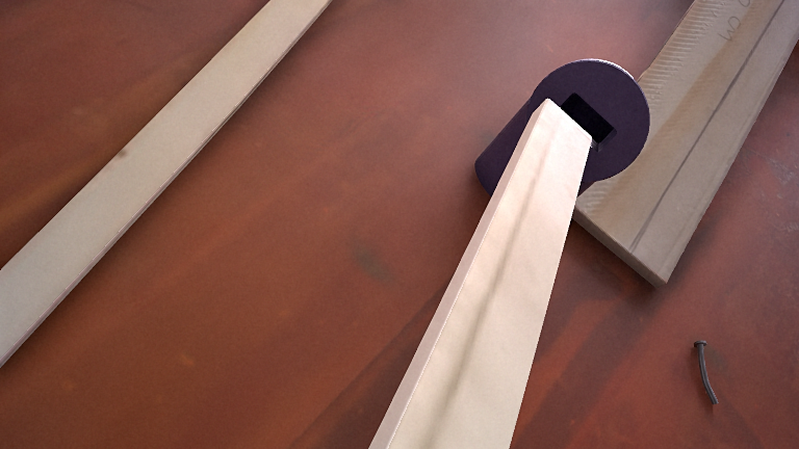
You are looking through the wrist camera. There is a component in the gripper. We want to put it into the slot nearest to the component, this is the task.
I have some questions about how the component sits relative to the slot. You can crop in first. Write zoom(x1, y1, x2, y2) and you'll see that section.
zoom(480, 40, 650, 210)
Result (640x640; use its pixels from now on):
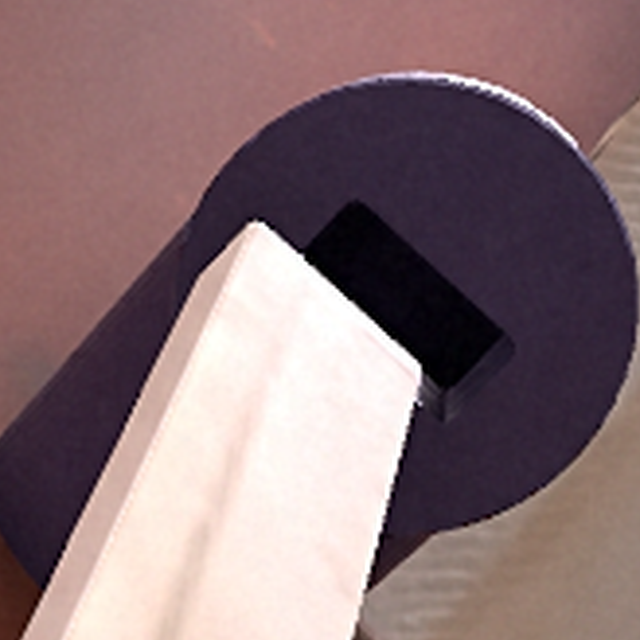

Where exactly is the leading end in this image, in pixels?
(310, 323)

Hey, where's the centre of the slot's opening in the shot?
(400, 311)

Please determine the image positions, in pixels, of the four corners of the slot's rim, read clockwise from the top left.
(355, 193), (523, 348), (445, 427), (279, 273)

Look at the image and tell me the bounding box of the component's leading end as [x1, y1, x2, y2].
[192, 211, 429, 433]

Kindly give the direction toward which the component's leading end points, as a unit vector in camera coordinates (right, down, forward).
[0.29, -0.40, 0.87]

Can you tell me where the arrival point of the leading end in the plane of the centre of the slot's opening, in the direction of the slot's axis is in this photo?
(325, 293)

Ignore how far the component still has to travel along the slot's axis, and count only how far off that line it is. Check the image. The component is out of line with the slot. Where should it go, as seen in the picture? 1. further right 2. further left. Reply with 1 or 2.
1

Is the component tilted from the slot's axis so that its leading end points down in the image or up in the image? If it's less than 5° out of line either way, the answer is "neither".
up

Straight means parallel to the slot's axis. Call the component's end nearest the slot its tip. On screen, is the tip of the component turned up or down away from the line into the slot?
up

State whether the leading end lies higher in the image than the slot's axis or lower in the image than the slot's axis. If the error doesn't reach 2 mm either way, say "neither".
neither

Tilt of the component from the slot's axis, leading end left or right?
right

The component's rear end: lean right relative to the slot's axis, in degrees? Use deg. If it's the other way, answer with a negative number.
-3

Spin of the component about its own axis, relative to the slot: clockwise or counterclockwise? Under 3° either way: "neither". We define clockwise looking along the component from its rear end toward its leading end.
neither
